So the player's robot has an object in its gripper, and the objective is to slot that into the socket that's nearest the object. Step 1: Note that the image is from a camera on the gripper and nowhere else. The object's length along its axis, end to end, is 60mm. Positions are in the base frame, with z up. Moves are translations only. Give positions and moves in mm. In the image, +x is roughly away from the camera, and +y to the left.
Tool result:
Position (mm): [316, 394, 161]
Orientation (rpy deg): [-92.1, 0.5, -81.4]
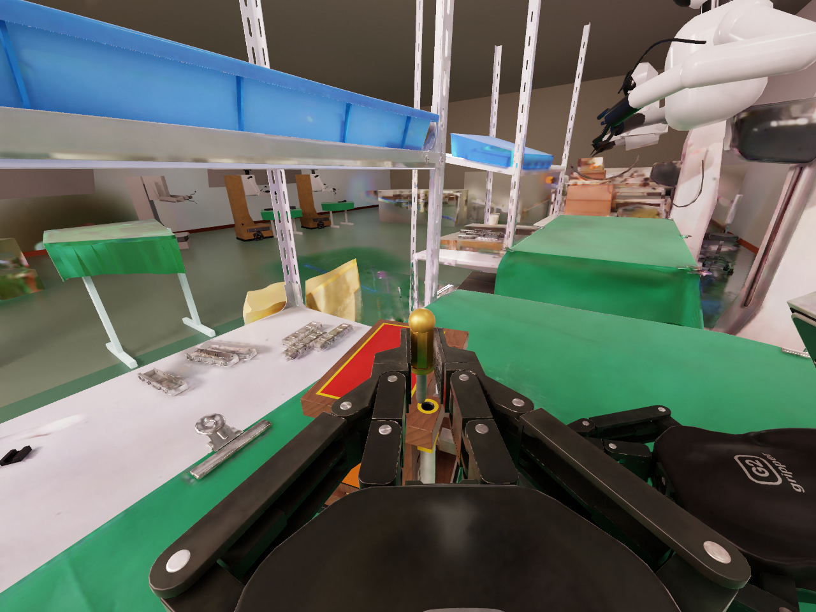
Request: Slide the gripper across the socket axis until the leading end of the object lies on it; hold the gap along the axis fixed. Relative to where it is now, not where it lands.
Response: [6, -4, 0]

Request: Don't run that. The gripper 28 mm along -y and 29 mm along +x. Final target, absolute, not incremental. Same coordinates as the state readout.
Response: [345, 366, 161]
